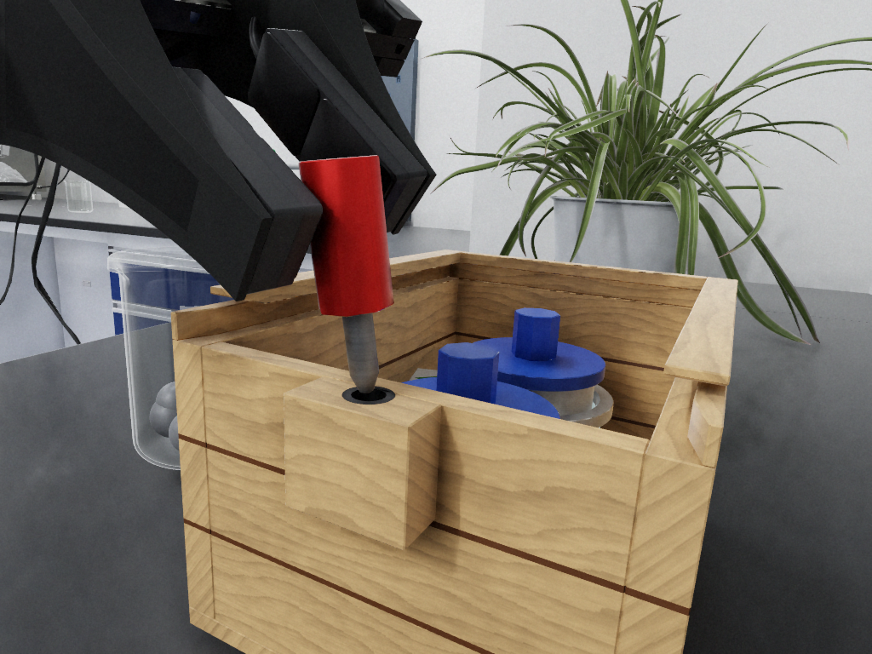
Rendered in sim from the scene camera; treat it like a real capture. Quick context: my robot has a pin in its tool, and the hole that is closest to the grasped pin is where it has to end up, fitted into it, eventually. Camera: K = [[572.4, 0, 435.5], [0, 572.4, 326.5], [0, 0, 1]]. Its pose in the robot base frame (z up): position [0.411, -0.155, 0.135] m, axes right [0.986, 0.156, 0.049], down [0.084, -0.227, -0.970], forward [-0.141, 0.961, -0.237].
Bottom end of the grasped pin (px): [366, 391]
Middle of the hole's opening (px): [368, 394]
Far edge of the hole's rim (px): [368, 388]
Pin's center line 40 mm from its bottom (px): [342, 192]
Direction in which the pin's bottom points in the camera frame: [0.08, 0.95, 0.29]
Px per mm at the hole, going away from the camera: 1.7
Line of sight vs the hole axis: 69 deg
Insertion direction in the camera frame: [-0.05, 0.97, 0.24]
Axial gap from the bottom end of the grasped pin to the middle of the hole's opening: 0.9 mm
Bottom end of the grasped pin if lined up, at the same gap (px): [368, 390]
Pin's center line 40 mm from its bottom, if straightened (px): [370, 191]
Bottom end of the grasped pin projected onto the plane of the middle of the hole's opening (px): [366, 395]
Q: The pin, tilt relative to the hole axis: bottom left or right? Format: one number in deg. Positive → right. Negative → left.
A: +8
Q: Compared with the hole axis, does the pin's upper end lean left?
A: Yes
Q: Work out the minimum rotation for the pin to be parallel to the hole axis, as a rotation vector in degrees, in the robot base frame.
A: [-4, 7, 0]
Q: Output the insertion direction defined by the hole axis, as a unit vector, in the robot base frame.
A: [0.00, 0.00, -1.00]
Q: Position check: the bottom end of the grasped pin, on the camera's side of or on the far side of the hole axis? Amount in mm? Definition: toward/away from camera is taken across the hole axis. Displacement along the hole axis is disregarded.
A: Camera's side, 0.4 mm
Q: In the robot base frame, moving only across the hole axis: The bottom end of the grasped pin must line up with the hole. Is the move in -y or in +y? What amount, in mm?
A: +y, 0.5 mm
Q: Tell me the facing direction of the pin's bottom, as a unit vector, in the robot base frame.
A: [0.12, 0.07, -0.99]
